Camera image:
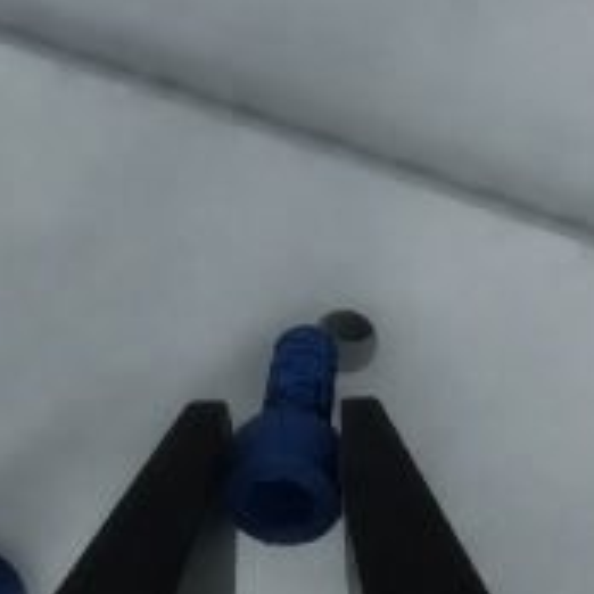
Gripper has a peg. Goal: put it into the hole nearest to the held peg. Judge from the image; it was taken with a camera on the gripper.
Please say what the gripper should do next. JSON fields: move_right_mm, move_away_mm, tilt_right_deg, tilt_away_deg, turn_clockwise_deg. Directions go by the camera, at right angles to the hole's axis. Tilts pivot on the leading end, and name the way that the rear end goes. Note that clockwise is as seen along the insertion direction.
{"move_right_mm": 4.5, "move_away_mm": 0.2, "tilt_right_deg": -5, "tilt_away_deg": -14, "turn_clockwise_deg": 0}
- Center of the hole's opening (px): (344,342)
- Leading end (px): (306,349)
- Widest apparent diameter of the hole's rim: 65 px
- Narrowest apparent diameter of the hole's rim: 62 px
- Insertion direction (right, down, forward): [0.04, -0.42, 0.91]
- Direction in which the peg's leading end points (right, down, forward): [0.03, -0.64, 0.77]
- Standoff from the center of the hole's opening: 7.9 mm
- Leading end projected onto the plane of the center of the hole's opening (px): (313,331)
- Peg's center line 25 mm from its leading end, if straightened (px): (279,426)
